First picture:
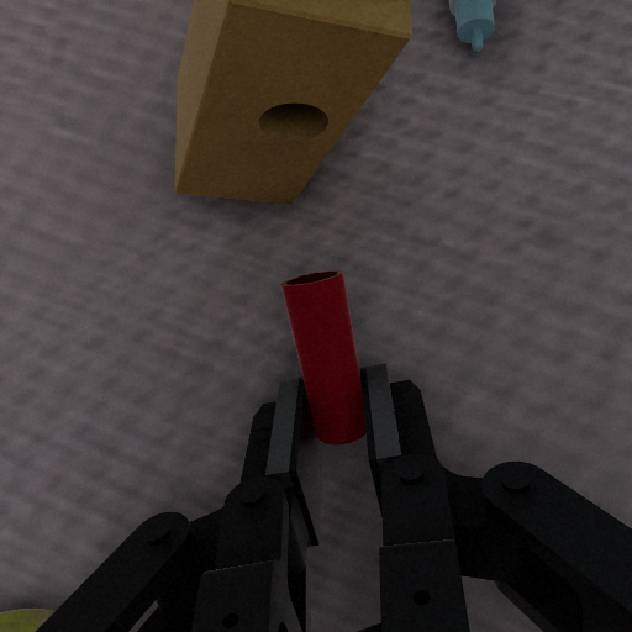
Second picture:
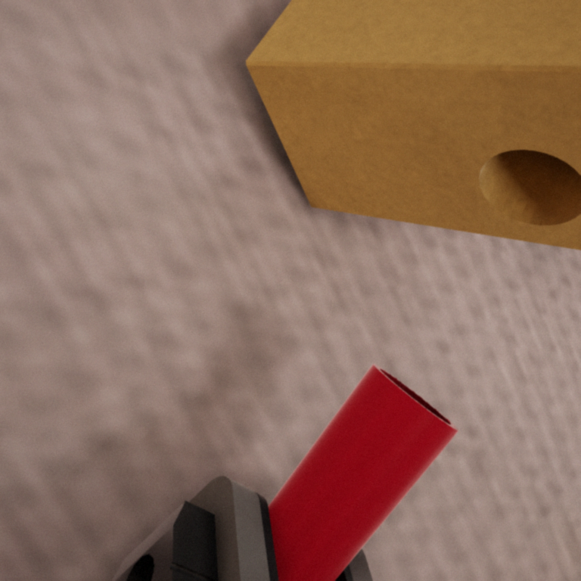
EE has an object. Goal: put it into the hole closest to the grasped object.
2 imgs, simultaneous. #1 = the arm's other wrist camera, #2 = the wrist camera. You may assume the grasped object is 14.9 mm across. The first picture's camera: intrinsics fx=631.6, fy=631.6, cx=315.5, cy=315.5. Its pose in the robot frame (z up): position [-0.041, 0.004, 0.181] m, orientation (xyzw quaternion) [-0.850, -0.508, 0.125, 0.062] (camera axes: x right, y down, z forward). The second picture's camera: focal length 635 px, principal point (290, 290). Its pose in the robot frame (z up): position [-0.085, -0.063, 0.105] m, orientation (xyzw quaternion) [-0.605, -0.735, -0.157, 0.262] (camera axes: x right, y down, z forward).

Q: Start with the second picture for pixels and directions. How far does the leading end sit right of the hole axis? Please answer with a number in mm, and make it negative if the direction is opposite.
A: -3.7
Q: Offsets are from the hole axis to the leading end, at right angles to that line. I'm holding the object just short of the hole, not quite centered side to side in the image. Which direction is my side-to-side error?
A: Leftward.
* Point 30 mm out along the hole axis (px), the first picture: (298, 240)
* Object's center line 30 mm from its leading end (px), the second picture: (288, 558)
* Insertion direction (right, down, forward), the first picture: [-0.04, -0.97, 0.24]
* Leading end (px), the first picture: (311, 277)
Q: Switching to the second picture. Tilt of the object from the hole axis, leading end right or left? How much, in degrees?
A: Right, 14 degrees
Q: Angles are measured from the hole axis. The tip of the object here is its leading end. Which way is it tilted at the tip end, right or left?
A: right
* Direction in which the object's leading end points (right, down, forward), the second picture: [0.60, -0.80, -0.05]
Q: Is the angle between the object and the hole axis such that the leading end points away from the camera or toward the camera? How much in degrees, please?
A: Toward, 24 degrees
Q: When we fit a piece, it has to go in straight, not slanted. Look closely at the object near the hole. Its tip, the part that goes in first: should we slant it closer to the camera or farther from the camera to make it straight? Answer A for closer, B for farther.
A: B
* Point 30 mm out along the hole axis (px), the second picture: (465, 348)
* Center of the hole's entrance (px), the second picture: (531, 189)
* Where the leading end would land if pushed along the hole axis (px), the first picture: (305, 137)
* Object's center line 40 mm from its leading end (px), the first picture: (343, 433)
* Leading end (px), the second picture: (415, 396)
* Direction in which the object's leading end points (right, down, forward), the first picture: [-0.20, -0.96, -0.21]
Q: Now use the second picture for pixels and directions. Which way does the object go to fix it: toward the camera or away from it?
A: Toward the camera, 6.4 mm.
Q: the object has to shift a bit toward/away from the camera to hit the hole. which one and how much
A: toward, 6.4 mm
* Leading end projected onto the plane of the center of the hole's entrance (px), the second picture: (498, 205)
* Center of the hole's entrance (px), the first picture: (293, 122)
